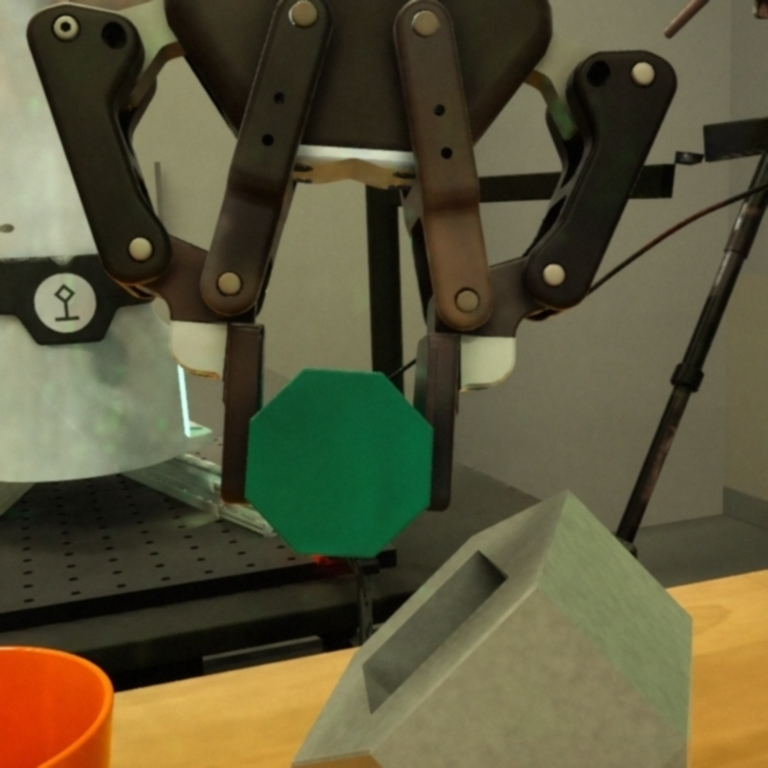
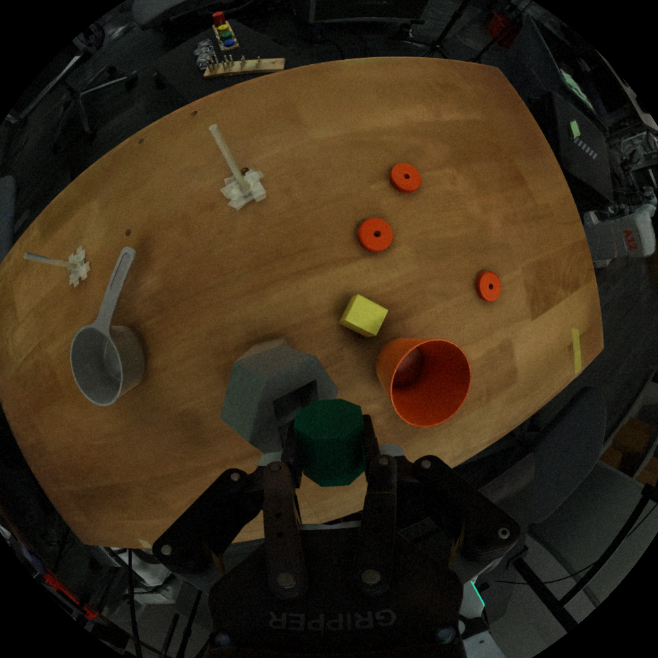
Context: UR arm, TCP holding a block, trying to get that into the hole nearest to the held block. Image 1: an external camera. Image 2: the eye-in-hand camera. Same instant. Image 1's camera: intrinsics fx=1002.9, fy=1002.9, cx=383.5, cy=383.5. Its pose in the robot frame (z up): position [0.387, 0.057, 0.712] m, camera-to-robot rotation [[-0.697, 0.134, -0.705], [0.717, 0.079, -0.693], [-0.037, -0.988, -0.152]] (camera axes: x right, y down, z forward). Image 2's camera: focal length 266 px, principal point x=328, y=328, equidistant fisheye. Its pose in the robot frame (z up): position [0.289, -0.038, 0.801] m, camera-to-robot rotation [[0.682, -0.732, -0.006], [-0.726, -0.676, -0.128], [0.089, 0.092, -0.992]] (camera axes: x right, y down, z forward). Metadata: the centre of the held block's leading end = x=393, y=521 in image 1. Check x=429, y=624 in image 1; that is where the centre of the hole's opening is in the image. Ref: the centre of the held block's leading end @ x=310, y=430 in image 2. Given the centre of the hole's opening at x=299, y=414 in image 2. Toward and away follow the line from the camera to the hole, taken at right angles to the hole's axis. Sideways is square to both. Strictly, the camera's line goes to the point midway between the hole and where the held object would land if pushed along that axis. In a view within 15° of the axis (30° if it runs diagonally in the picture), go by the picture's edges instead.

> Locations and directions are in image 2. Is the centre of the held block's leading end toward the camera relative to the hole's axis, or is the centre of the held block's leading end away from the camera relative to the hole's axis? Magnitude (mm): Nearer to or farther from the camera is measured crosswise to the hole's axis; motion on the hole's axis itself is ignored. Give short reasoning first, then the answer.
Image 2: leading end at x=310, y=430, hole at x=299, y=414
Image 1: leading end at x=393, y=521, hole at x=429, y=624
Let g be the gap along the axis, d the offset away from image 2's camera, and s the offset downward in image 2
s ≈ 6.3 mm
In image 2 it looks 11.0 mm out along the axis: 0.74 g + 0.67 d - 0.01 s = 11.0
In image 1 it looks 21.2 mm out along the axis: 0.97 g + 0.18 d + 0.14 s = 21.2
Solving: g = 22.5 mm, d = -8.3 mm
So: Toward, 8.3 mm

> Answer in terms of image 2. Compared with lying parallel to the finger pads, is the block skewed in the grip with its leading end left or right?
Left

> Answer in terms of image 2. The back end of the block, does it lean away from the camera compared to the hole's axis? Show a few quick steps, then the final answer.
If it were straight, the block would be seen about 52° from end-on
It's seen about 50° from end-on
Its back end leans 52 - 50 = 2° toward the camera, so its leading end points away from the camera
So: No

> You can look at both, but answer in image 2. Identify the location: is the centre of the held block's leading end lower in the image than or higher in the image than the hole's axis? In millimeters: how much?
Lower, 6.3 mm
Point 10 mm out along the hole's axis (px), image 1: x=398, y=592
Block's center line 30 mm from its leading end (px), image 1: x=300, y=420
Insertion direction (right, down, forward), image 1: [0.70, 0.72, 0.03]
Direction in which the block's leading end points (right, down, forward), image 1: [0.68, 0.74, 0.04]
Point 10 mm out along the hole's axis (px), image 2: x=308, y=419
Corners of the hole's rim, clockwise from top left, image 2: x=272, y=401, x=316, y=378, x=321, y=423, x=282, y=448
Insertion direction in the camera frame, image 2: [-0.73, -0.13, 0.67]
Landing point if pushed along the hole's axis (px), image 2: x=287, y=417
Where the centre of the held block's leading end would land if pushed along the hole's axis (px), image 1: x=463, y=593

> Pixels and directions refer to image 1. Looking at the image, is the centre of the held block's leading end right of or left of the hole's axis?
Right

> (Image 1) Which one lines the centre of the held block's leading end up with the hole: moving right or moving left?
Left

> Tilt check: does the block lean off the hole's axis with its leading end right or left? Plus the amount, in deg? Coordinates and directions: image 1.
Left, 1 deg
